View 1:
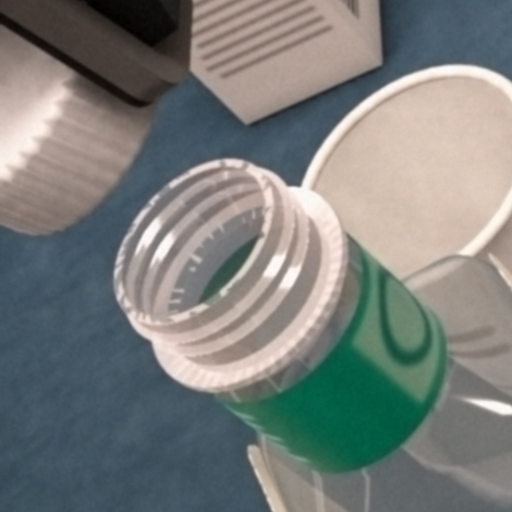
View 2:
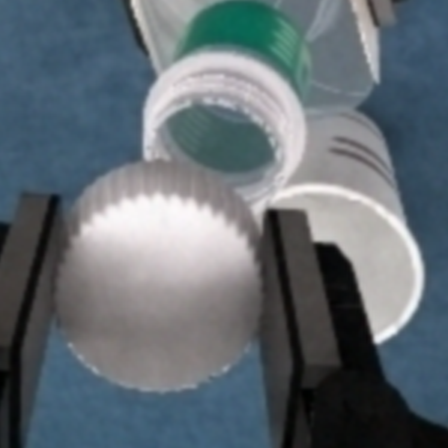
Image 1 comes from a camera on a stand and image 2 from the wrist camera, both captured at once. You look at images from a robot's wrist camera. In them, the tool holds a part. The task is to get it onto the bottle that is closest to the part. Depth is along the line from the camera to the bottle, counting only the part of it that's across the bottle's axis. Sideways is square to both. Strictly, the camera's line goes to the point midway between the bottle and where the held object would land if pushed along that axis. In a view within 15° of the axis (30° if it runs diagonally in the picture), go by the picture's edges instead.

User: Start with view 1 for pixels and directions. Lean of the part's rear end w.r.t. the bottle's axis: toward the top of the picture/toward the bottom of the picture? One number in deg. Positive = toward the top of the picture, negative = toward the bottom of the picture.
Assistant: -14.1
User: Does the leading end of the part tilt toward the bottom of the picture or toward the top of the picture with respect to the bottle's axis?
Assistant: up
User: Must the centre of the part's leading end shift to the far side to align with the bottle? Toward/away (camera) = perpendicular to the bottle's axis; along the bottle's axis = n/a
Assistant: yes
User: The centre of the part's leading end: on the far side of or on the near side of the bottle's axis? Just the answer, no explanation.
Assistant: near side
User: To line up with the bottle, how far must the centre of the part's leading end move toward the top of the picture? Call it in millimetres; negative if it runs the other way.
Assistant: -3
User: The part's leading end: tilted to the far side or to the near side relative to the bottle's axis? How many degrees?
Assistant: near side, 1.3 degrees
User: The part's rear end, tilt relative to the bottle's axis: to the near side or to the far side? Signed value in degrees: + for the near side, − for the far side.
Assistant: -1.3
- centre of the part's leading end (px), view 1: (79, 113)
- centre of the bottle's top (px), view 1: (192, 239)
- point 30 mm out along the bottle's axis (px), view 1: (64, 131)
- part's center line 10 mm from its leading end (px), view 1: (20, 85)
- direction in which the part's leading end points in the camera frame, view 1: [0.59, 0.35, 0.72]
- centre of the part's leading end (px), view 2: (160, 252)
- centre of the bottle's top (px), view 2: (212, 162)
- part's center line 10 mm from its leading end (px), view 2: (159, 284)
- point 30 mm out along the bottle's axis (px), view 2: (183, 250)
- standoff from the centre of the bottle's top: 32 mm
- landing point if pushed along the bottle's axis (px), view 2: (194, 159)
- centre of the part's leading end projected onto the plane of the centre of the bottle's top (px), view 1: (213, 229)
